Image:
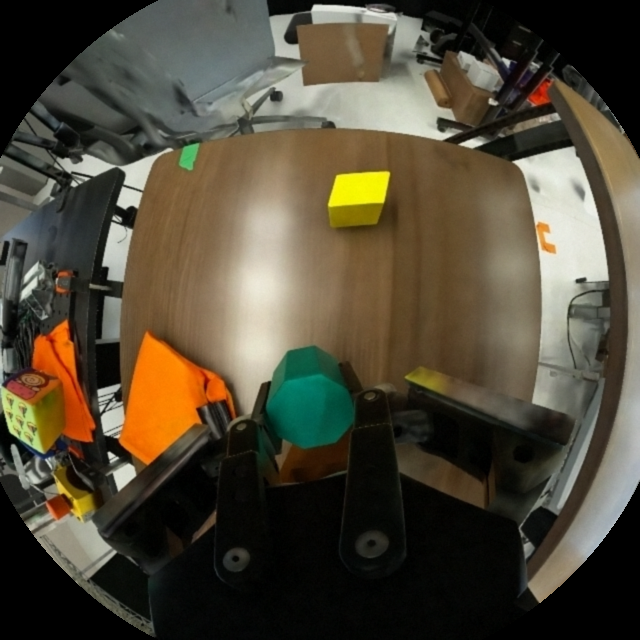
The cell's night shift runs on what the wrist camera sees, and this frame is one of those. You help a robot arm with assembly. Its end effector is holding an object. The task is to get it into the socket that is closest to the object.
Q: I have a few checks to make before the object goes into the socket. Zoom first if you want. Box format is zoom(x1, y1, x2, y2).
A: zoom(200, 350, 440, 590)
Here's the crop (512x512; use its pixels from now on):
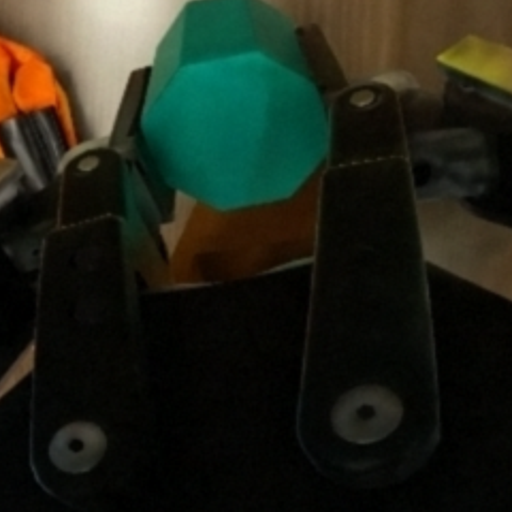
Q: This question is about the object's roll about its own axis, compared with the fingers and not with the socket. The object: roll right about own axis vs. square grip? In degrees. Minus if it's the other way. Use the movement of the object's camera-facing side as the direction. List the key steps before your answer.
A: Across its leading end, its midline runs from (213, 162) to (285, 148)
Square in the fingers, that would run from (213, 161) to (285, 148)
So it's rolled about 1° right
Final answer: 1
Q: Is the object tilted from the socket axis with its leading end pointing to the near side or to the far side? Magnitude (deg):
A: Far side, 15 degrees
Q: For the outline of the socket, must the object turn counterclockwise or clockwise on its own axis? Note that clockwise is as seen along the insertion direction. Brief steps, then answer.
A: Across its leading end, its midline runs from (213, 162) to (285, 148)
Matched to the socket, that would run from (213, 159) to (285, 150)
So it's rolled about 8° counterclockwise
Final answer: Clockwise
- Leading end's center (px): (249, 155)
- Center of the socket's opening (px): (250, 286)
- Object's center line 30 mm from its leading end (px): (223, 51)
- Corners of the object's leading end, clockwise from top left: (212, 121), (275, 109), (297, 197), (214, 213)
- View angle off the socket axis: 55 degrees
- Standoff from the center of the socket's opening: 39.4 mm
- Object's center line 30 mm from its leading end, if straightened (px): (218, 43)
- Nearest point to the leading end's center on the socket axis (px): (211, 165)
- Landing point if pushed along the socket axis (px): (284, 277)
